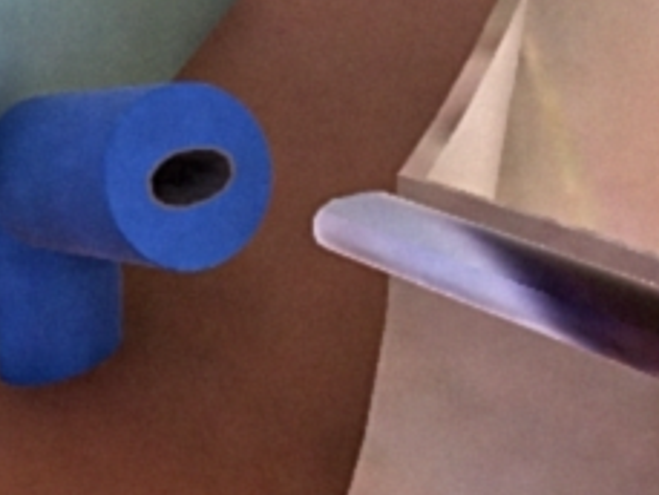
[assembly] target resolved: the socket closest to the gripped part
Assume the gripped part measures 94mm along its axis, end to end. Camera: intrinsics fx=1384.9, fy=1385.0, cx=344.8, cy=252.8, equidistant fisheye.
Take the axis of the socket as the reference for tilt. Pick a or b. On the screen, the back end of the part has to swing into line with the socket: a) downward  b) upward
b
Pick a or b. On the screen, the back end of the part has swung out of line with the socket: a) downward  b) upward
a
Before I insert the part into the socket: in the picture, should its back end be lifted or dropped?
Lifted
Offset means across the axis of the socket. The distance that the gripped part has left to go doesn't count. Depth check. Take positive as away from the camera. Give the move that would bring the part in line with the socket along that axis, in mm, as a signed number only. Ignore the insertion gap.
+3.1
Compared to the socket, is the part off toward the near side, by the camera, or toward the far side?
Toward the near side, 3.1 mm.
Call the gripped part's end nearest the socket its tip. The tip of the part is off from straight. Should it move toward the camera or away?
away
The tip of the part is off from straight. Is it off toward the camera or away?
toward
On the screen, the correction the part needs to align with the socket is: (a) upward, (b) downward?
(a) upward
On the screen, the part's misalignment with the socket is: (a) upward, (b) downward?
(b) downward
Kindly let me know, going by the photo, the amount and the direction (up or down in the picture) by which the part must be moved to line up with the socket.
Up, 2.7 mm
